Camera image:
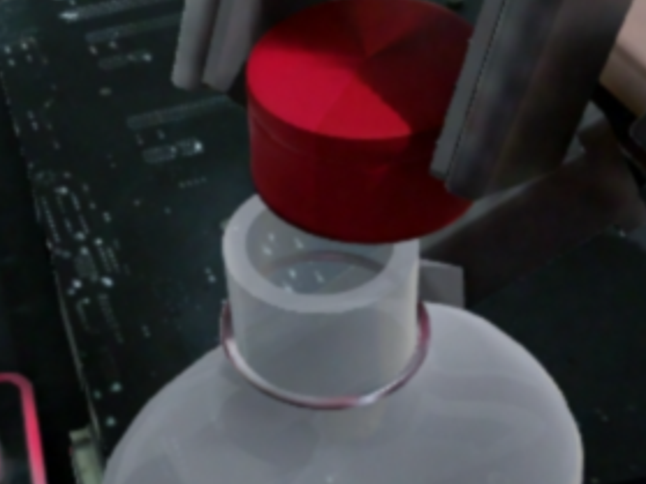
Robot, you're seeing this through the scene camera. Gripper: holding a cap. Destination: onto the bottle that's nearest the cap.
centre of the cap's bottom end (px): x=365, y=163
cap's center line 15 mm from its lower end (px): x=366, y=76
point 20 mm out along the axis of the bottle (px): x=311, y=125
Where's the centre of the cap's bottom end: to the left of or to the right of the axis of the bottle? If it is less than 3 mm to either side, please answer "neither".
right
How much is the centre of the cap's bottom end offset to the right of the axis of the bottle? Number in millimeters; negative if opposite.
6.4
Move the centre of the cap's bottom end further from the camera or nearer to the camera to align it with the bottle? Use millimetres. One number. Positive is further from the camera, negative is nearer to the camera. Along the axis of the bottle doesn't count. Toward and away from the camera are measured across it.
-11.4
